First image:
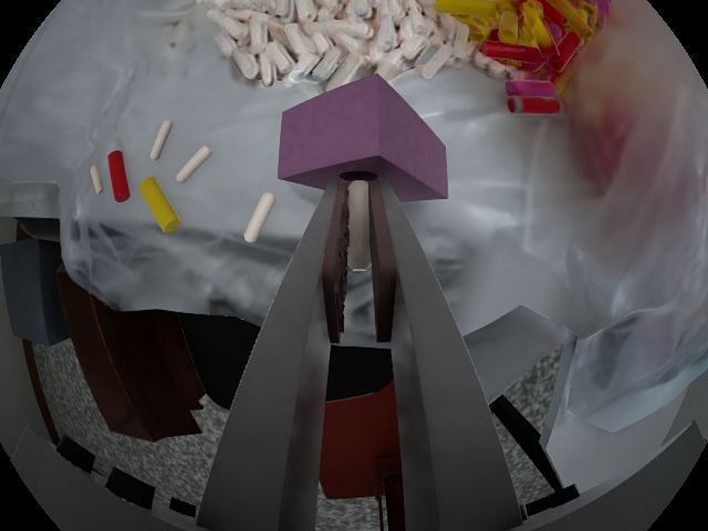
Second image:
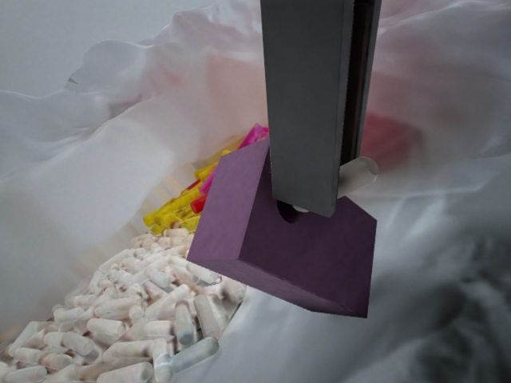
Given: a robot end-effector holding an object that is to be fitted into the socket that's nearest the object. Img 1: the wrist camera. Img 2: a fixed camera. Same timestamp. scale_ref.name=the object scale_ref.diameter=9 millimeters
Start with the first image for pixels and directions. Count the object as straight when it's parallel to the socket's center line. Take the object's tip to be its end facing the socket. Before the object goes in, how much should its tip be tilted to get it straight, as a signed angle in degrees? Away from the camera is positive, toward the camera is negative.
-11.6°
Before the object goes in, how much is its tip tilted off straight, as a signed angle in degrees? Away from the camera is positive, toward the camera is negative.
+11.6°
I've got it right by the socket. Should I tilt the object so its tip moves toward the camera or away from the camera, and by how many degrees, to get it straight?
Tip toward the camera, 11.6°
